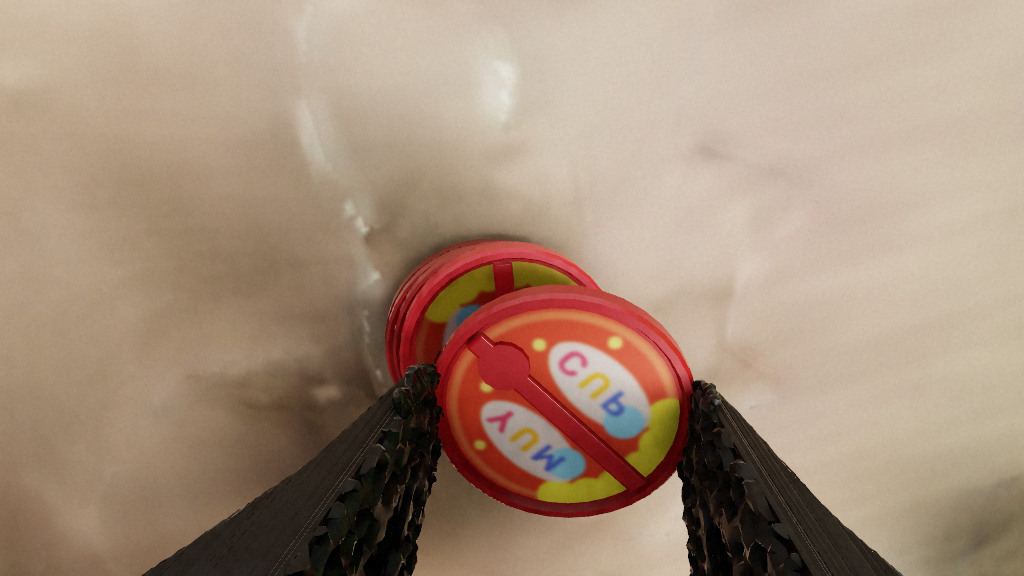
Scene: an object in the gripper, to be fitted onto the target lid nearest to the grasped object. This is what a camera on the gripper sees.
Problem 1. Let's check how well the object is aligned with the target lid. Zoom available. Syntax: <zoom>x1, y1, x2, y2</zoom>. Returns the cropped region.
<zoom>290, 46, 820, 576</zoom>
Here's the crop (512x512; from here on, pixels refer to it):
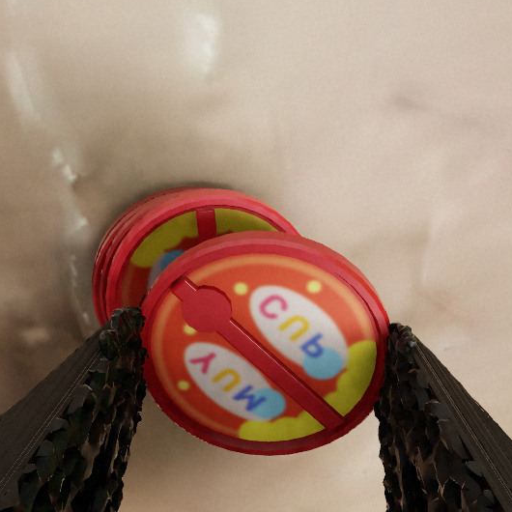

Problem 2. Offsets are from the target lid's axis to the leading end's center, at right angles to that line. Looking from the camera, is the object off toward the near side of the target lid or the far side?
Far side

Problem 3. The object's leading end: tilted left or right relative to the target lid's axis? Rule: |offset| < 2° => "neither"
right

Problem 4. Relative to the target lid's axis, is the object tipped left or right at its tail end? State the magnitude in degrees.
left, 15°

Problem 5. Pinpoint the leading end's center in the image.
[261, 346]

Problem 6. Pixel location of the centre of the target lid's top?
[214, 299]

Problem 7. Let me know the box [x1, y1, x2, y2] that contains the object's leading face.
[139, 230, 391, 442]

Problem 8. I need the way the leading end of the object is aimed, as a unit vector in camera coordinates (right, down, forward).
[0.11, -0.39, 0.92]

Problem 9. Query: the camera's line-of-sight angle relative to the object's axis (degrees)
35°

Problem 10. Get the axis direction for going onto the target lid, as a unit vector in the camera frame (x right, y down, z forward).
[-0.15, -0.31, 0.94]

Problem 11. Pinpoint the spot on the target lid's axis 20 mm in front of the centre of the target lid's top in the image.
[229, 343]

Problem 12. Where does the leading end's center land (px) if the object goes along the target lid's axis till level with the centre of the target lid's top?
[241, 301]
